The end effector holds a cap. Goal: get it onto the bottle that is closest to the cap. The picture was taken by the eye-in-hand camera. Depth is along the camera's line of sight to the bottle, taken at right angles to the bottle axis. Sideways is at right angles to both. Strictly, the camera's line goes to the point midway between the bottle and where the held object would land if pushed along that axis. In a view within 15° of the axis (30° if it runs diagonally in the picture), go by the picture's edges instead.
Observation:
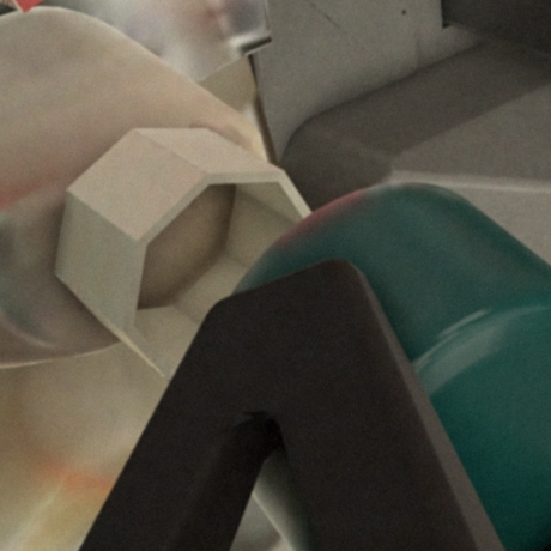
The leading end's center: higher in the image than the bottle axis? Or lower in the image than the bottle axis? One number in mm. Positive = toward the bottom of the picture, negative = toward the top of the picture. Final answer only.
-3

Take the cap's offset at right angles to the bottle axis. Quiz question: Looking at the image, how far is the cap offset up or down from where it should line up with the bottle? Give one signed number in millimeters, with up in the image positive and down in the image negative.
+3 mm

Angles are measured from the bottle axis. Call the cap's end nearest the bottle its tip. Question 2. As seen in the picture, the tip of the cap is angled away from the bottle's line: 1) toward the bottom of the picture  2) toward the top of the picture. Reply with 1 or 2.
2

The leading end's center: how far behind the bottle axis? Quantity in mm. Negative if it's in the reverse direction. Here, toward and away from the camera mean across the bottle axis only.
-9

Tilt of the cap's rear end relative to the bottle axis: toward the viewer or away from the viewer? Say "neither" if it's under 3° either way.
neither

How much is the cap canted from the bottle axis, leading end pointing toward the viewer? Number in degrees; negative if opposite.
-1.0

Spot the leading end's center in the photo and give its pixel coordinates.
(360, 337)

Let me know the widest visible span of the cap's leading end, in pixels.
352

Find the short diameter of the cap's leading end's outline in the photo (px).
232

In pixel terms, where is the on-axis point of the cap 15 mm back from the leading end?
(444, 424)

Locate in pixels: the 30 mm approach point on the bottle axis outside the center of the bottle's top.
(379, 382)

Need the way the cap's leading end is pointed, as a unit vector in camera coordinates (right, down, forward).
[-0.54, -0.44, 0.72]

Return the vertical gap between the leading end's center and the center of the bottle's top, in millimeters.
32

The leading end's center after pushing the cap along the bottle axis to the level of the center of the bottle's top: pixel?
(196, 227)
